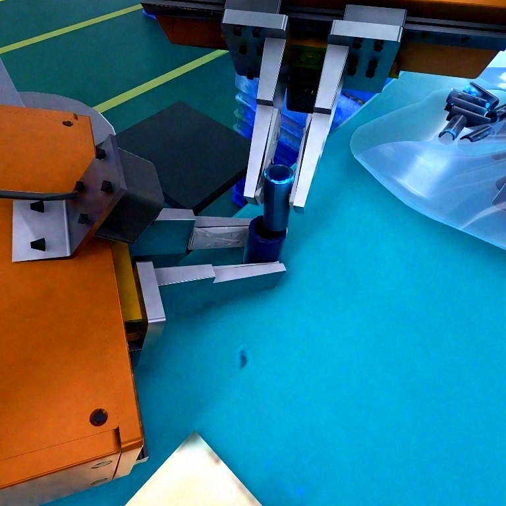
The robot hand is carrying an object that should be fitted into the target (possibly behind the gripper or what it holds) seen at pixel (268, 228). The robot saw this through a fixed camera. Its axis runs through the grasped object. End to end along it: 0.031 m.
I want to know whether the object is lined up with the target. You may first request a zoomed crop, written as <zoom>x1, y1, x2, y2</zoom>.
<zoom>190, 160, 300, 270</zoom>
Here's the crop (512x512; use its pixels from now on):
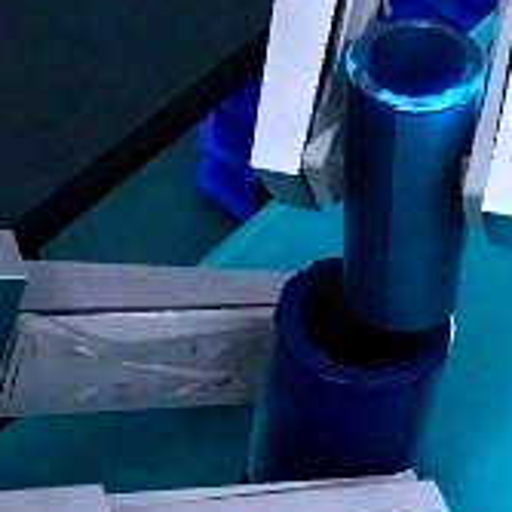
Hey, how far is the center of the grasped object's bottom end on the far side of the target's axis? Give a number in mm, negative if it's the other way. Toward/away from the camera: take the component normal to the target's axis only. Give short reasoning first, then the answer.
Lower end at (402, 288), target at (364, 316)
Gap along the axis ≈ 2.2 mm
Pushed straight in, it lands at (399, 302)
Its miss has a component of 21.3 px to the far side
Scale that way ≈ 7.21 px/mm
Offset = 21.3 / 7.21 = 3.0 mm
Final answer: 3.0
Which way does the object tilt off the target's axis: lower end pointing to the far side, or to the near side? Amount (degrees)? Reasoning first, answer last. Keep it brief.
Lower end at (402, 288)
30 mm back along its center line: (415, 69)
If it were straight, that would be at (453, 67)
The difference has a component of 8.0 px to the near side
At about 7.45 px/mm, that's 8.0 / 7.45 = 1.1 mm
Its back end leans asin(1.1 / 30) = 2° that way, so its lower end points to the far side
Final answer: 2° to the far side
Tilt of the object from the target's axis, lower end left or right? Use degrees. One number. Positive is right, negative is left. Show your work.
Lower end at (402, 288)
30 mm back along its center line: (415, 69)
If it were straight, that would be at (453, 67)
The difference has a component of 36.7 px left
At about 11.21 px/mm, that's 36.7 / 11.21 = 3.3 mm
Its back end leans asin(3.3 / 30) = 6° that way, so its lower end points right
Final answer: 6
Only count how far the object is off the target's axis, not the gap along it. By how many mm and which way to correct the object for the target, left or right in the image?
3.2 mm left
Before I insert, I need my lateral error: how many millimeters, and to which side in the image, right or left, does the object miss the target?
3.2 mm, right
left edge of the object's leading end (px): (343, 280)
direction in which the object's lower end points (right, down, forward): [0.02, 0.58, 0.81]
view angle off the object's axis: 40°
